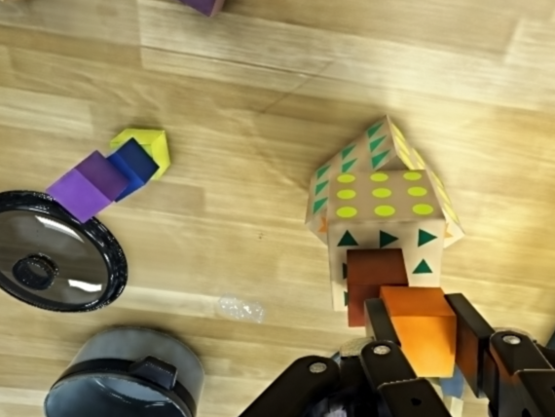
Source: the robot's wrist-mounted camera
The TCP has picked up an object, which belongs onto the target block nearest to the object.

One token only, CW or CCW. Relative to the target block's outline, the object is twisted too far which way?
CW
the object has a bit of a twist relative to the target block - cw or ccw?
cw
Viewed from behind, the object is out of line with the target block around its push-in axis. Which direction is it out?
Clockwise
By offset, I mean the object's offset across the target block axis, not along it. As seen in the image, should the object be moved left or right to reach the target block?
Left
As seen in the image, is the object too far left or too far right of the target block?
Too far right
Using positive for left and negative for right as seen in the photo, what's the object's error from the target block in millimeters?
-12 mm
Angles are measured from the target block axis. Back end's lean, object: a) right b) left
a
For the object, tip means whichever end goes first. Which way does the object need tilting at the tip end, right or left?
Right
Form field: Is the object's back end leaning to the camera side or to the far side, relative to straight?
The back end leans 15.7° to the camera side.
